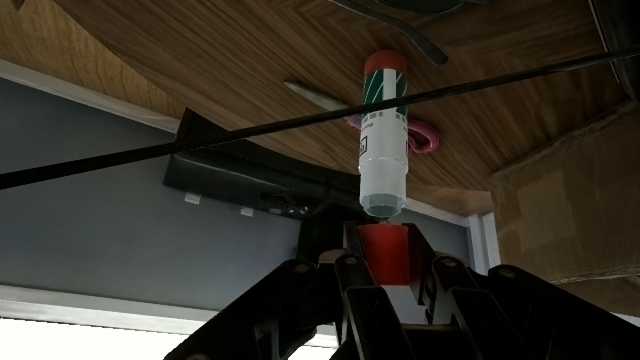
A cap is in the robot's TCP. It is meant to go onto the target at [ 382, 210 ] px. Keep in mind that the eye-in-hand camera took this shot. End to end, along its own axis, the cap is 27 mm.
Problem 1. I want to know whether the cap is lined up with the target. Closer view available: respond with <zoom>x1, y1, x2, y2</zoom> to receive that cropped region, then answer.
<zoom>310, 150, 460, 300</zoom>
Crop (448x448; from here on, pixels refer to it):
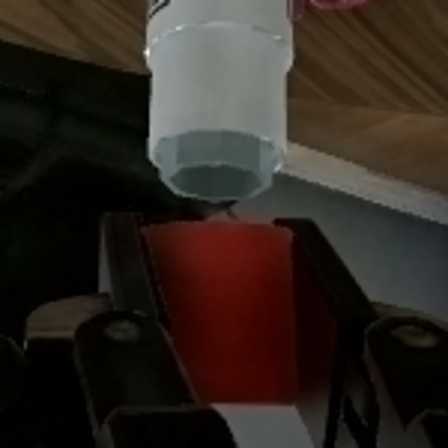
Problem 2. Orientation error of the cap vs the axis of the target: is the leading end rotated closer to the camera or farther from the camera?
Closer
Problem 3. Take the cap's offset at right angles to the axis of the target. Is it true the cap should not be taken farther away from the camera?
No
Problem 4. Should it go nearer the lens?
No
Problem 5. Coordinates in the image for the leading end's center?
(210, 235)
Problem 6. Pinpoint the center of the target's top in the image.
(215, 181)
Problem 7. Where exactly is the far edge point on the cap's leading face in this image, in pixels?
(209, 247)
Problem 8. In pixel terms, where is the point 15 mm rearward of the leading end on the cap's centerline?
(213, 328)
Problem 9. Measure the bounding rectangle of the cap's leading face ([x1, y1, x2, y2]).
[129, 220, 293, 247]
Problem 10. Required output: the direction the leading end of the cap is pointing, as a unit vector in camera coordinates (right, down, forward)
[0.02, -0.95, 0.31]
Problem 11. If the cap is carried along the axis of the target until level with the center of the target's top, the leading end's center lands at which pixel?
(211, 176)
